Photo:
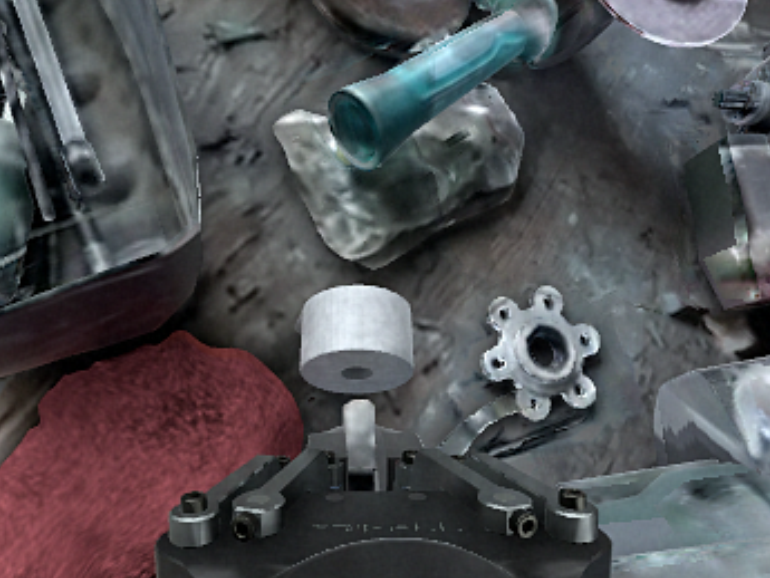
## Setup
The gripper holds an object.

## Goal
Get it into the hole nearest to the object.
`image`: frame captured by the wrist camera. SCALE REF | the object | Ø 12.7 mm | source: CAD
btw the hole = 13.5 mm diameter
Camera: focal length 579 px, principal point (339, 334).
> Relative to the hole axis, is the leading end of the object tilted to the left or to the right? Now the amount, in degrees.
left, 1 deg

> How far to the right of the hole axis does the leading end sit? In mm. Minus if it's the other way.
+1

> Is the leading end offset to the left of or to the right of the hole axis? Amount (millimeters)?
right, 1 mm

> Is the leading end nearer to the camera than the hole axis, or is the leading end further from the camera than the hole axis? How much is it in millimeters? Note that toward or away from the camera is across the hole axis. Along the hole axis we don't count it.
Can't tell exactly from this view: somewhere between 6 mm nearer and 5 mm further. I'd look again from closer, or from another side.

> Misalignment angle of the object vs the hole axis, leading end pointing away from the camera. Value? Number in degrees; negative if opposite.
-2

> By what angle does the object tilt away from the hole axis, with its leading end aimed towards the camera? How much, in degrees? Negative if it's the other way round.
+2
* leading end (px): (358, 403)
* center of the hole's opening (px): (356, 373)
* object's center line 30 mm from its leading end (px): (360, 478)
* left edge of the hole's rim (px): (340, 373)
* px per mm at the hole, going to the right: 2.4
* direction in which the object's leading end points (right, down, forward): [-0.01, -0.91, 0.42]
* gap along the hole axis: 14 mm
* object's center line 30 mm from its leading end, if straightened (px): (359, 477)
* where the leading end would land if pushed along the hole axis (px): (358, 370)
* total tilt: 2 deg
